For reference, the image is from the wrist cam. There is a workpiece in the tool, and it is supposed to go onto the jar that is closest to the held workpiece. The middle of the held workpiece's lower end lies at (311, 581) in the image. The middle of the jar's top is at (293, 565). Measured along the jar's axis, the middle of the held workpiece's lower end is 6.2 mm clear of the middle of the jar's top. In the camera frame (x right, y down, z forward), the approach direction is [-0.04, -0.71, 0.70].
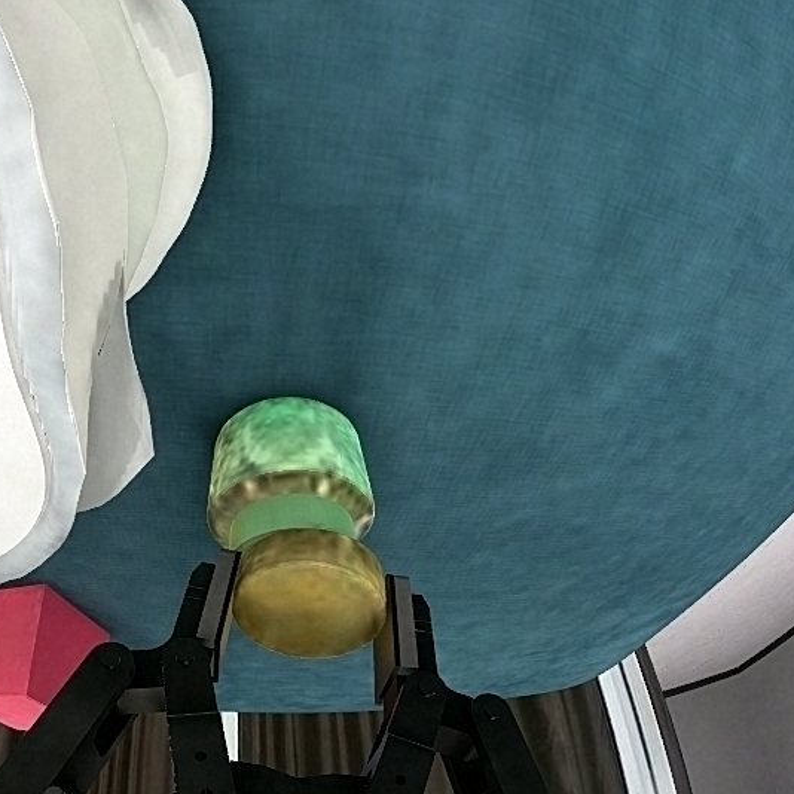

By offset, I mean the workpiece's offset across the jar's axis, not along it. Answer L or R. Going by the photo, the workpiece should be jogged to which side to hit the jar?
L
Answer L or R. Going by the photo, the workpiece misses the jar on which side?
R
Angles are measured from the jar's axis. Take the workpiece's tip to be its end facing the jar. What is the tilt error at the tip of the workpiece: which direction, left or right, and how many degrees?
Right, 7.3°
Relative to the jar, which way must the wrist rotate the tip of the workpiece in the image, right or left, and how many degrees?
Left, 7.3 degrees
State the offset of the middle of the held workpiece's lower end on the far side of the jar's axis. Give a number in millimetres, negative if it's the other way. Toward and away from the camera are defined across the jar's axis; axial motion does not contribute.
1
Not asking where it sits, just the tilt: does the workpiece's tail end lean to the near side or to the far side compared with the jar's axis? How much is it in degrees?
12.8 deg to the near side
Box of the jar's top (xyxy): [228, 527, 357, 595]
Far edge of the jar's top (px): (296, 595)
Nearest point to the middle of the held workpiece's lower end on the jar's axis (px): (294, 581)
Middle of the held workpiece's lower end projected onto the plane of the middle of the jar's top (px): (309, 565)
